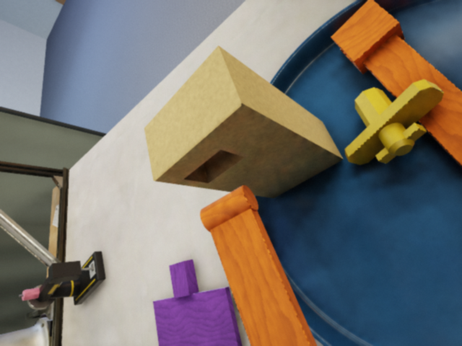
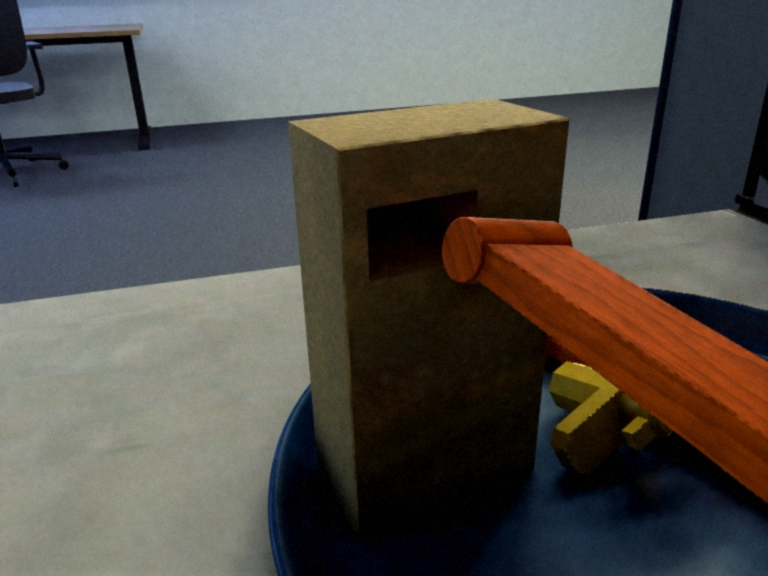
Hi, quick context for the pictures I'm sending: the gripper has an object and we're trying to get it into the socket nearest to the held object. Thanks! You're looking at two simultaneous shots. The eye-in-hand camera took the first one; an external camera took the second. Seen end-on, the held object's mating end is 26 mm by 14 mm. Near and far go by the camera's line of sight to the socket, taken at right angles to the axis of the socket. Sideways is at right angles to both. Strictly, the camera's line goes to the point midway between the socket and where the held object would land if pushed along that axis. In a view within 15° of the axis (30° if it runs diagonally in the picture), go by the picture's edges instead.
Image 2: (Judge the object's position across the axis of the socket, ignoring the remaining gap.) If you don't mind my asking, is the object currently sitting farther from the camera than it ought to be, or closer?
farther
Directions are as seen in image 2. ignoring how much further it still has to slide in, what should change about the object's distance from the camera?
make it closer
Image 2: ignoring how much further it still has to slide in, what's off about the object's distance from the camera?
it's too far
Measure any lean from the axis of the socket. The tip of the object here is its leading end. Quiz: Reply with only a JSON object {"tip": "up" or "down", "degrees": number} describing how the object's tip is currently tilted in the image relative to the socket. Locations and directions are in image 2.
{"tip": "up", "degrees": 2.5}
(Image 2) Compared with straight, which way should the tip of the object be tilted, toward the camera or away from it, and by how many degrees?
Away from the camera, 4.7°
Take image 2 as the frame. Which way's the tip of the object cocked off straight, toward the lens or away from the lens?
Toward
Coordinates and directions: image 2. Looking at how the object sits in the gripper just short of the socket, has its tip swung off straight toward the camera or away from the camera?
Its tip has swung 4.7° toward the camera.
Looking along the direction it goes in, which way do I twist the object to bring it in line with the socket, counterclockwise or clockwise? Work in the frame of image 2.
Twist it 13.1° counterclockwise.
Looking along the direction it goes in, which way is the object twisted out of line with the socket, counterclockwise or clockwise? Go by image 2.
It's twisted 13.1° clockwise out of line.
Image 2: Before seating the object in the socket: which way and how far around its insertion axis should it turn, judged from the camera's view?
counterclockwise 13.1°
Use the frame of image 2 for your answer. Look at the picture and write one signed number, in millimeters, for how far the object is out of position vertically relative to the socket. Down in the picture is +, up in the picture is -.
-8 mm
